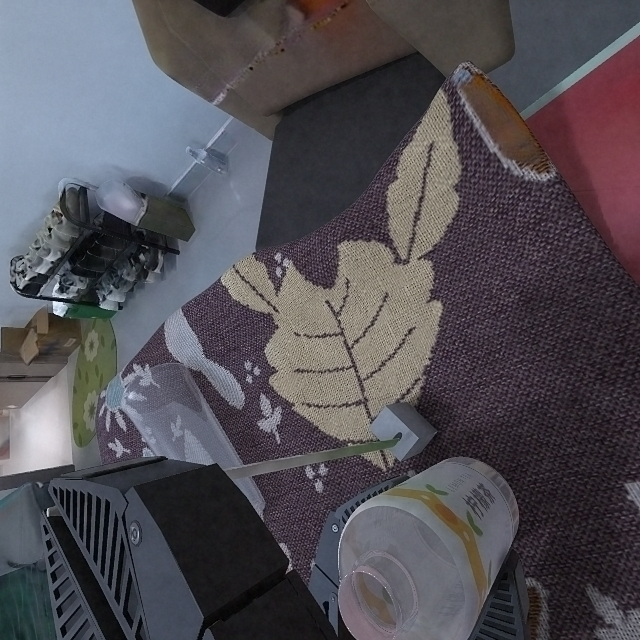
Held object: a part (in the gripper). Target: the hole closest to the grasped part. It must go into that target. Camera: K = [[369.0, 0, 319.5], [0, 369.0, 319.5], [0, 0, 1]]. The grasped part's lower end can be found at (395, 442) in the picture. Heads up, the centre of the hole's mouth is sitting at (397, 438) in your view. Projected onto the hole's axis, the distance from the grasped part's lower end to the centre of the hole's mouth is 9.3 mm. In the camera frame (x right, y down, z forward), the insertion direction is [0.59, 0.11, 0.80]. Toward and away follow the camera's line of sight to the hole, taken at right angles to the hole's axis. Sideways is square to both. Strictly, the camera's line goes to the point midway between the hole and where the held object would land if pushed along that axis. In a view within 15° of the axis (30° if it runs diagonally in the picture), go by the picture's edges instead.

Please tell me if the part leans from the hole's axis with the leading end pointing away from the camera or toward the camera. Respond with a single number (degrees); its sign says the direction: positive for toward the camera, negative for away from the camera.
+6

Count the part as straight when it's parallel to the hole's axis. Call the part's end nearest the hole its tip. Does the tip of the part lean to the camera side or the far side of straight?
It leans to the camera side, by 6°.

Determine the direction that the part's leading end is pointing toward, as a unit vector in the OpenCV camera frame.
[0.69, 0.13, 0.72]

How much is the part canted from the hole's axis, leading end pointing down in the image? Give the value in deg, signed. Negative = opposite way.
+4

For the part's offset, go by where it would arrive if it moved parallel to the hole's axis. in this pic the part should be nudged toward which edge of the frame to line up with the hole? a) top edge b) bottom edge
a

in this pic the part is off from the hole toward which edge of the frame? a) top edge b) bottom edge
b

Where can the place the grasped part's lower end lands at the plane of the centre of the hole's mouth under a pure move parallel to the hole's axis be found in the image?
(401, 440)

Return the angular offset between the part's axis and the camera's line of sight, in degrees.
33 deg

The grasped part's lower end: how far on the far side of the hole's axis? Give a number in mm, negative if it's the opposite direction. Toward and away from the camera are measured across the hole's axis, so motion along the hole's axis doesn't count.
-2.7

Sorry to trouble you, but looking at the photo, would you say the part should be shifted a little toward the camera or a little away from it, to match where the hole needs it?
away
